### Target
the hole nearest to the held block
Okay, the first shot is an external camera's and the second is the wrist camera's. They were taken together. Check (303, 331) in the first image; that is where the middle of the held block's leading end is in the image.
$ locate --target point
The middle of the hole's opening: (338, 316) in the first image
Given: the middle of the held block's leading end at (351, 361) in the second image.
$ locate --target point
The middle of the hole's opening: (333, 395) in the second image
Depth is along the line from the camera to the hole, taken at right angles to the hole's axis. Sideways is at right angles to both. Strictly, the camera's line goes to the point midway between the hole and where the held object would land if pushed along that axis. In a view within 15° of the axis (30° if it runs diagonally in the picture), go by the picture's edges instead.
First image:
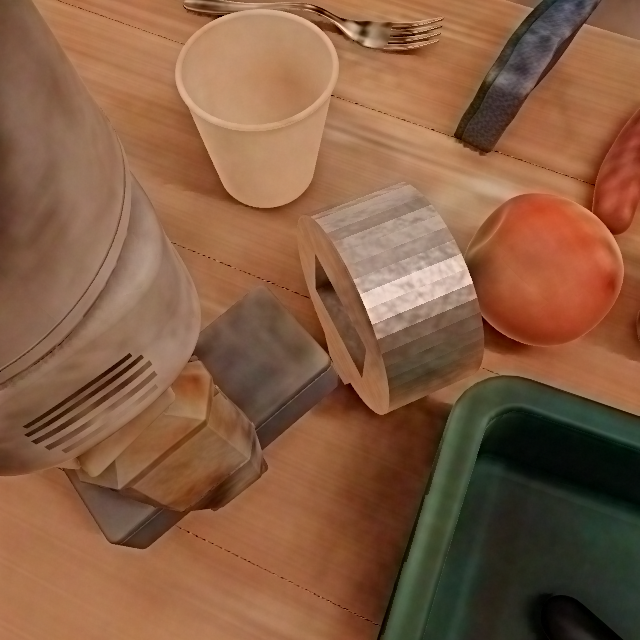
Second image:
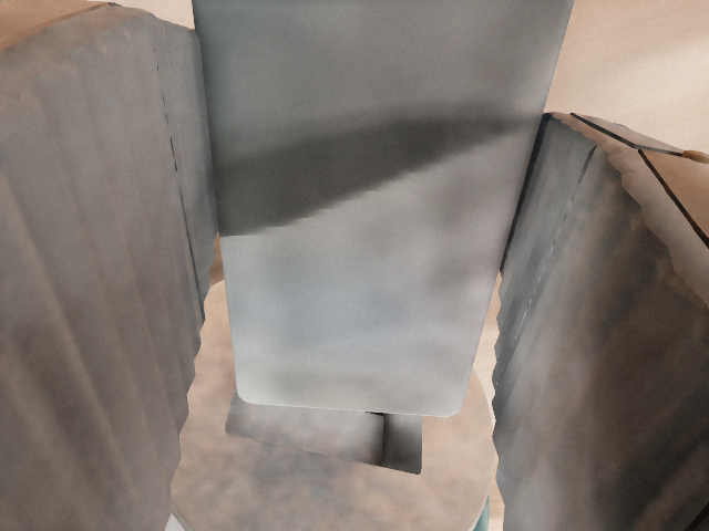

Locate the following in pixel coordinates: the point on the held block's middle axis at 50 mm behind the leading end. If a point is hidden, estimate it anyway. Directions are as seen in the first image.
(221, 399)
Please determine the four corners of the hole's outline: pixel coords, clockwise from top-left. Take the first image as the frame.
(314, 252), (366, 348), (362, 378), (315, 289)
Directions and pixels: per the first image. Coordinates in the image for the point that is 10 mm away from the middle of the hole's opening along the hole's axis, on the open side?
(319, 324)
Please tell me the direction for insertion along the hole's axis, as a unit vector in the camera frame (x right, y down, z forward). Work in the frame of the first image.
[0.91, -0.37, 0.19]
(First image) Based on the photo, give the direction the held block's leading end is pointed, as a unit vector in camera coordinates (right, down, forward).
[0.76, -0.63, 0.12]
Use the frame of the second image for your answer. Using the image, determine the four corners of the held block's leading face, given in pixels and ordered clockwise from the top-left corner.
(265, 312), (442, 325), (455, 420), (241, 406)
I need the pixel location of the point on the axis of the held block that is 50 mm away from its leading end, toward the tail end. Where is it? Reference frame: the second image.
(364, 195)
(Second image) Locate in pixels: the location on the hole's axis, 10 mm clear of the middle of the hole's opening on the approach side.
(342, 379)
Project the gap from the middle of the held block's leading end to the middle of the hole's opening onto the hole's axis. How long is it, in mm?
18.7 mm
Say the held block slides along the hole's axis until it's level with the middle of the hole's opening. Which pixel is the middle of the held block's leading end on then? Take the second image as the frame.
(332, 394)
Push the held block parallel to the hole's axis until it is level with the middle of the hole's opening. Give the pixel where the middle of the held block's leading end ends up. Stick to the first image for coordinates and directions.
(338, 317)
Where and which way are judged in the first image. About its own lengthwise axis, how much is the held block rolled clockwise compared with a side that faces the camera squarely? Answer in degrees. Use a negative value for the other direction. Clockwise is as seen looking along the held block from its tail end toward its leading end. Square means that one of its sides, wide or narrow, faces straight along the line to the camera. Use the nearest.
-23
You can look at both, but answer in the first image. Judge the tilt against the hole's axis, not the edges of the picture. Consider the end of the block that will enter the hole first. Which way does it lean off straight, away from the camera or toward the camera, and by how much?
Toward the camera, 4°
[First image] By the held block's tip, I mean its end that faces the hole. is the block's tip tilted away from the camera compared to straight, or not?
no
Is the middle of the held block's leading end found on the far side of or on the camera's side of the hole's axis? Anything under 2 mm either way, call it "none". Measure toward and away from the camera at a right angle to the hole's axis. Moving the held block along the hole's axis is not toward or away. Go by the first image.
none
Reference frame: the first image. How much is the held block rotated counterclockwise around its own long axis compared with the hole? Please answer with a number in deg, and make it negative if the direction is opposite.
1
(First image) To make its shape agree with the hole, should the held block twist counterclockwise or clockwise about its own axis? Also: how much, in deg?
Clockwise, 1°
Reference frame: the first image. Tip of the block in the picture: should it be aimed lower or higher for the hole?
lower
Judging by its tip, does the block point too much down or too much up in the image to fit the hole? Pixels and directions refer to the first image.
up
